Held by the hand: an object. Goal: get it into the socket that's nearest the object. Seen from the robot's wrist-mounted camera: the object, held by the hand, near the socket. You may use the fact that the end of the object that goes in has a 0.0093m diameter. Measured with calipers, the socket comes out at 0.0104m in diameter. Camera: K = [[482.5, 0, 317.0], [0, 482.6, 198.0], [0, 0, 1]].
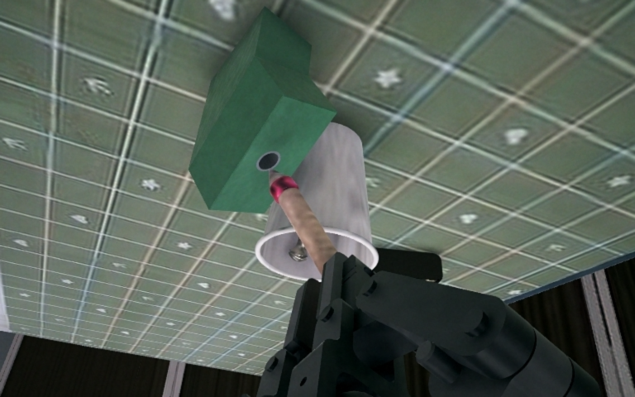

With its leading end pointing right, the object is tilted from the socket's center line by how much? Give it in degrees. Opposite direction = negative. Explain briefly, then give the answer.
Leading end at [269, 168]
50 mm back along its center line: [320, 249]
If it were straight, that would be at [321, 249]
The difference has a component of 0.9 px left
At about 2.42 px/mm, that's 0.9 / 2.42 = 0.4 mm
Its back end leans asin(0.4 / 50) = 0° that way
So: 0

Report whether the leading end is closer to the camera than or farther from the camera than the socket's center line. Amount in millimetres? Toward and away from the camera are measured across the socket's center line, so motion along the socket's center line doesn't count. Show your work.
Leading end at [269, 168], socket at [268, 161]
Gap along the axis ≈ 7.0 mm
Pushed straight in, it lands at [263, 158]
Its miss has a component of 4.9 px closer to the camera
Scale that way ≈ 1.32 px/mm
Offset = 4.9 / 1.32 = 3.7 mm
So: closer, 3.7 mm

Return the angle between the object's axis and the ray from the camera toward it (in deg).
52 degrees
